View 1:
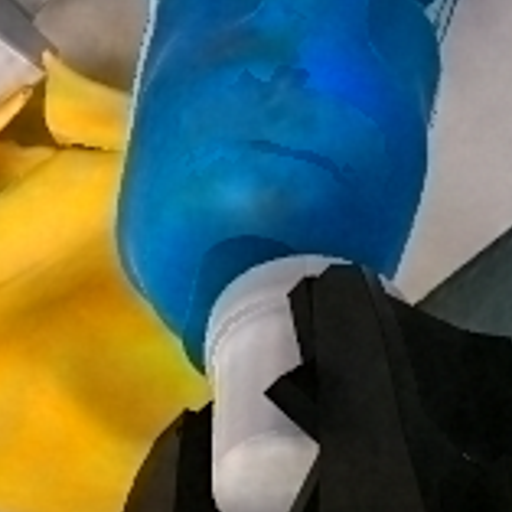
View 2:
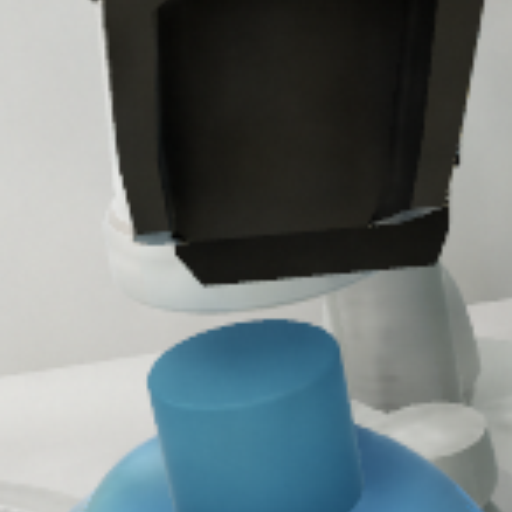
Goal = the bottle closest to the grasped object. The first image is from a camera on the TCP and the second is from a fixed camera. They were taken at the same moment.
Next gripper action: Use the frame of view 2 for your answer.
Move the grasped object 3.1 mm left and 10.8 mm closer to the camera. Then push it straight on.
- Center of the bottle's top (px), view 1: (244, 348)
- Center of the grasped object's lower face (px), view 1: (314, 334)
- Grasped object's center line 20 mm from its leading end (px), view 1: (304, 466)
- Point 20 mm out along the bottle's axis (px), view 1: (224, 476)
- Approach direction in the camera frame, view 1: [0.08, -0.56, 0.82]
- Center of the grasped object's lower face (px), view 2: (261, 254)
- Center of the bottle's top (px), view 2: (241, 358)
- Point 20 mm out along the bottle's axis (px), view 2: (194, 118)
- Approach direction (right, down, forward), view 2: [0.20, 0.93, 0.32]
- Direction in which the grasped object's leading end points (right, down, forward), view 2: [0.19, 0.93, 0.30]
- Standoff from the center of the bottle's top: 3.9 mm
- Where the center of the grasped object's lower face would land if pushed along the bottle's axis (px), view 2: (269, 298)
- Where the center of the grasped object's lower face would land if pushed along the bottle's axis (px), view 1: (317, 310)
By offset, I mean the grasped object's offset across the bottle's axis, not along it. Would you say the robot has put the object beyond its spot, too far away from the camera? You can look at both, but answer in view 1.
No
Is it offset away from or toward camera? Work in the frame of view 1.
Toward
